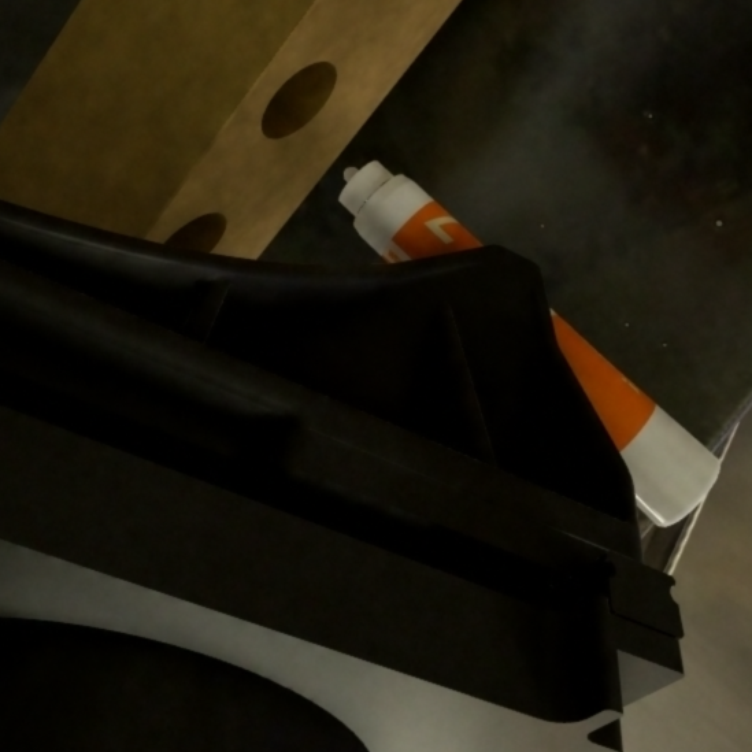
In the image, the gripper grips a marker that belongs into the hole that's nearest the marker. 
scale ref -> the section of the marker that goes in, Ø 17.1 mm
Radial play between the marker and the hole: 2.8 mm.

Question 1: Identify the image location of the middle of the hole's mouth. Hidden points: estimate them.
(300, 101)
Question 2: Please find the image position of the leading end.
(346, 169)
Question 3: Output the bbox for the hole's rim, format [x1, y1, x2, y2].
[261, 61, 336, 139]
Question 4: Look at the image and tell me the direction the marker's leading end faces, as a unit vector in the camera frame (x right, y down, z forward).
[-0.72, -0.68, 0.15]
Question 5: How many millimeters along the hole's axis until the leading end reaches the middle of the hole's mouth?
19.7 mm
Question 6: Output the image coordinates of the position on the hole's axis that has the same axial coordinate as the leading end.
(358, 156)
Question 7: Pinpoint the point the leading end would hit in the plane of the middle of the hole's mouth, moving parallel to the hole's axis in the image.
(288, 113)
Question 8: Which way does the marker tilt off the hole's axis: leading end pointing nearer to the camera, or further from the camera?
nearer
